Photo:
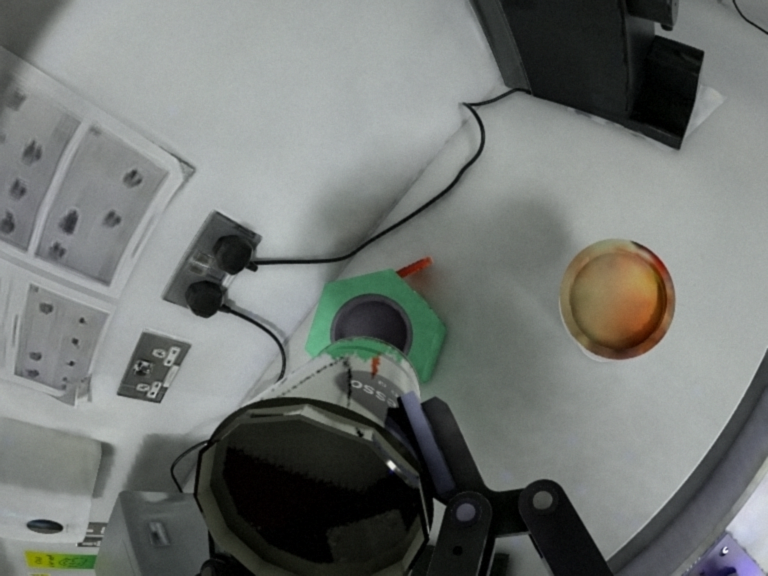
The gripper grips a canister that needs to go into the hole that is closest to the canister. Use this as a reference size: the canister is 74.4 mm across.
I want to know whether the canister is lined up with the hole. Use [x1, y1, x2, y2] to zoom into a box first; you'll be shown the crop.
[180, 160, 580, 560]
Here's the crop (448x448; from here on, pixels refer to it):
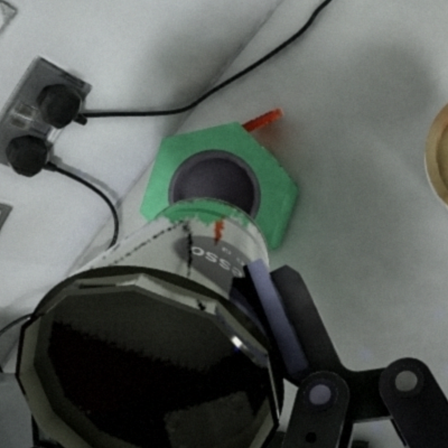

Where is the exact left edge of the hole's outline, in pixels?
(173, 195)

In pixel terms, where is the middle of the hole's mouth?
(214, 196)

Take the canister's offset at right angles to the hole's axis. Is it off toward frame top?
No

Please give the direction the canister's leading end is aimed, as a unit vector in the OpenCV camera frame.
[0.06, 0.01, 1.00]

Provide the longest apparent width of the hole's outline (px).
83 px

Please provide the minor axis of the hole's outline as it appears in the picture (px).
82 px

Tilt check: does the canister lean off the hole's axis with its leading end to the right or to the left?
Right

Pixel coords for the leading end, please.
(203, 261)

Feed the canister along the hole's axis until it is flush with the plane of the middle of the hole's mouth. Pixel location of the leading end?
(218, 231)

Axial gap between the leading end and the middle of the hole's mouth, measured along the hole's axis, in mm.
Unclear from nearly end-on: about 137 to 174 mm. A look from the side would settle it.

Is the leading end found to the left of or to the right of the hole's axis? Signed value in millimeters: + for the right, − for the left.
+3.8

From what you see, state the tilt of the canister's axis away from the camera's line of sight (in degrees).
19 deg

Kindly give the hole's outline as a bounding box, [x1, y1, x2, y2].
[173, 154, 255, 236]

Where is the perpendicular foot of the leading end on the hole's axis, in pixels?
(196, 202)

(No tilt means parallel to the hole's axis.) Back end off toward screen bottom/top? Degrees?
Toward screen bottom, 6°

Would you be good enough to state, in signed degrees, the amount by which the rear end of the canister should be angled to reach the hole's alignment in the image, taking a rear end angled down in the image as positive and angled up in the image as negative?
-6°
